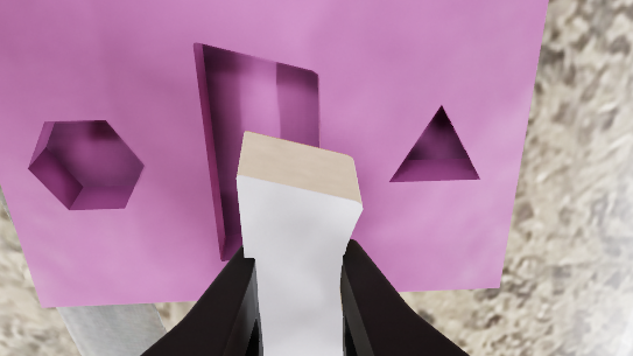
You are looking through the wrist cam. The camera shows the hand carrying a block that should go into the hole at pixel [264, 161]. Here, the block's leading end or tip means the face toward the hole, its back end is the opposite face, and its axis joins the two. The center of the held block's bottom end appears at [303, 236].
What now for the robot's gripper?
Shift the block 8.7 mm left and 10.9 mm toward the camera. Then push it straight in.
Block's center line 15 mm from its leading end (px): [304, 280]
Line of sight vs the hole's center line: 27 degrees
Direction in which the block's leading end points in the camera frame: [-0.07, -0.52, 0.85]
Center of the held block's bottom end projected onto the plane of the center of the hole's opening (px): [302, 206]
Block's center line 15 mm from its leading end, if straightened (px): [304, 280]
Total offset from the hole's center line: 13.9 mm
